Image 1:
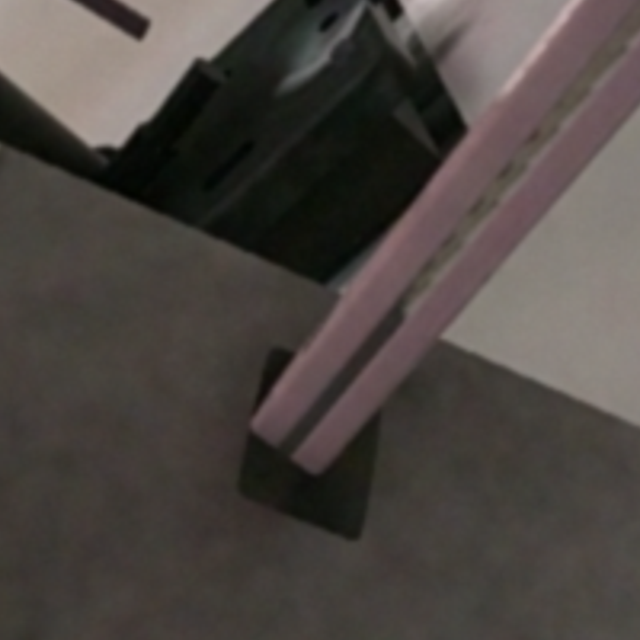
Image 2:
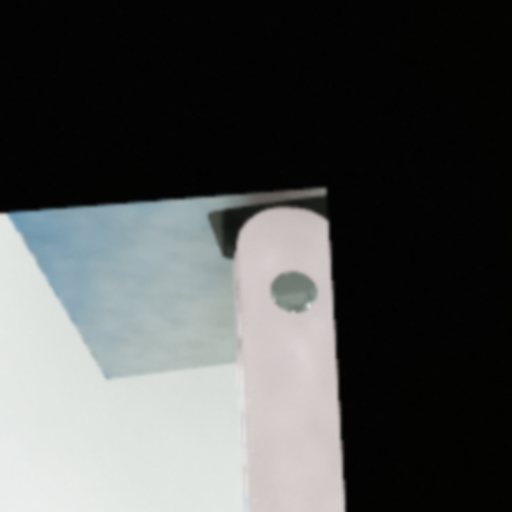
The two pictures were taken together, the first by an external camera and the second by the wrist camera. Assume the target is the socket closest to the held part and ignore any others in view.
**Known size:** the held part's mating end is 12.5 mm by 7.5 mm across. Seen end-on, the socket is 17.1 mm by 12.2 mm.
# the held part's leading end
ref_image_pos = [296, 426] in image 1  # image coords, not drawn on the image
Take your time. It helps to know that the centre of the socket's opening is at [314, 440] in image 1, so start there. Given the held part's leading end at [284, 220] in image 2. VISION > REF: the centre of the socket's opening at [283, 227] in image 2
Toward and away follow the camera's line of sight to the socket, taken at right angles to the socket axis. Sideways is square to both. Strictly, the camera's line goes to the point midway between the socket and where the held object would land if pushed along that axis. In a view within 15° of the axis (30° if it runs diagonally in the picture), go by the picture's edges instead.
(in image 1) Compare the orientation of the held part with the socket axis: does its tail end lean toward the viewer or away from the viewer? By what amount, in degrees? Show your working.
If it were straight, the held part would be seen about 41° from end-on
It's seen about 40° from end-on
Its tail end leans 41 - 40 = 1° toward the viewer, so its leading end points away from the viewer
Answer: 1 deg toward
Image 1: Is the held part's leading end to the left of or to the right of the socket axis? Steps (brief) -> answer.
Leading end at [296, 426], socket at [314, 440]
Gap along the axis ≈ 0.3 mm
Pushed straight in, it lands at [295, 428]
Its miss has a component of 22.3 px to the left
Scale that way ≈ 11.29 px/mm
Offset = 22.3 / 11.29 = 2.0 mm
Answer: Left
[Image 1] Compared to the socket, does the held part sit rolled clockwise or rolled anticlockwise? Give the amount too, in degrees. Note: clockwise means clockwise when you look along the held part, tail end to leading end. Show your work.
Across its leading end, its midline runs from [263, 402] to [330, 450]
Matched to the socket, that would run from [259, 411] to [333, 441]
So it's rolled about 16° clockwise
Answer: 16 deg clockwise
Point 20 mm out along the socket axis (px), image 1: [419, 314]
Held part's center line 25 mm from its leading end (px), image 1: [429, 265]
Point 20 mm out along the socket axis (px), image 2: [294, 373]
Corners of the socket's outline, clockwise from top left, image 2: [205, 211], [346, 191], [358, 242], [224, 260]
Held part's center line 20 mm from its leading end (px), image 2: [293, 368]
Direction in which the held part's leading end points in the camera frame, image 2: [-0.06, -0.86, 0.51]
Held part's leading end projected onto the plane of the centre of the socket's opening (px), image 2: [284, 218]
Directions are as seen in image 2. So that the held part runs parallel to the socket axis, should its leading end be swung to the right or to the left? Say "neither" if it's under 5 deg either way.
neither
